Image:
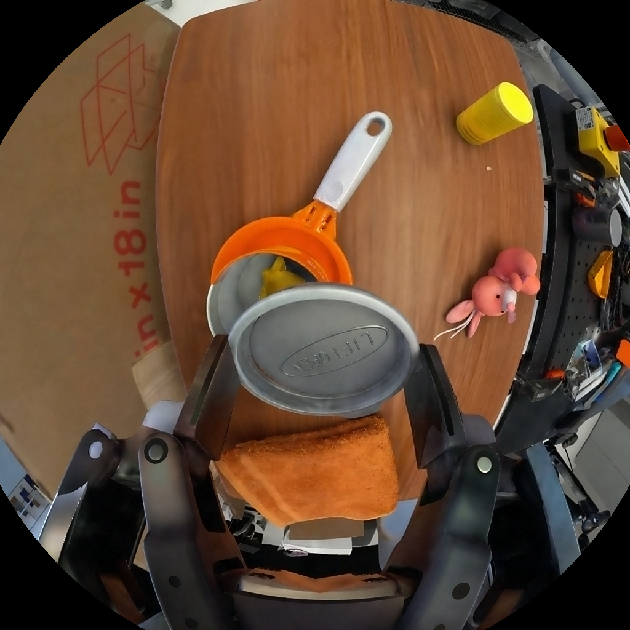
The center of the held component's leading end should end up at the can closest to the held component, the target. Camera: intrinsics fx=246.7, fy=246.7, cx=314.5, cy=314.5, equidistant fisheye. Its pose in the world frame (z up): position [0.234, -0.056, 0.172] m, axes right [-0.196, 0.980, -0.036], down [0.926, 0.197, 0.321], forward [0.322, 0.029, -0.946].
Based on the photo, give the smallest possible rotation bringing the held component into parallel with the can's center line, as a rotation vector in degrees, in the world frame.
[3, -20, 0]
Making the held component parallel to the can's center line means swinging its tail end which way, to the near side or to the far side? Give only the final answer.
near side
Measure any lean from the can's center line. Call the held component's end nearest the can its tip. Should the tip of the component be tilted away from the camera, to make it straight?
Yes
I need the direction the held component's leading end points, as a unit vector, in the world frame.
[-0.34, -0.05, -0.94]
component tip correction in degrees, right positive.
6
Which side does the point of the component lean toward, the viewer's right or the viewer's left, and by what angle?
The viewer's left, 6°
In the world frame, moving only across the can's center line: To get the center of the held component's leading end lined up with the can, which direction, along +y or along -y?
-y
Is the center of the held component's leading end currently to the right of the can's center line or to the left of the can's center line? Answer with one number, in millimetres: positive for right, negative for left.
27.2
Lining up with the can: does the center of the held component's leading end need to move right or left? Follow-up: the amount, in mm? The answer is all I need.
27.2 mm left
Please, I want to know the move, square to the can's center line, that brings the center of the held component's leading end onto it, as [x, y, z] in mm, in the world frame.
[3.3, -27.9, 0.0]
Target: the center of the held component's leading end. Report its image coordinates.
(323, 351)
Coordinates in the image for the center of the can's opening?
(266, 317)
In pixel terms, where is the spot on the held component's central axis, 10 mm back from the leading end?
(323, 373)
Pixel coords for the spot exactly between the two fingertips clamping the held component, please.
(324, 350)
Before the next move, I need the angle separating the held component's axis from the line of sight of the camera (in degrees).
47
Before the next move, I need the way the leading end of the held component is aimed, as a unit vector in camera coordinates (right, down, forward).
[0.05, -0.63, 0.78]
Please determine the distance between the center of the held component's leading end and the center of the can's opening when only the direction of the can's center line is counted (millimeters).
30.1
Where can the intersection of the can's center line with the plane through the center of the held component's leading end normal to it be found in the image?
(248, 343)
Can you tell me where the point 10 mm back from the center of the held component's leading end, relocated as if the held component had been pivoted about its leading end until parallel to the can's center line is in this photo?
(323, 365)
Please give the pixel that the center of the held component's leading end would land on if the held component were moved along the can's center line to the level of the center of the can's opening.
(323, 322)
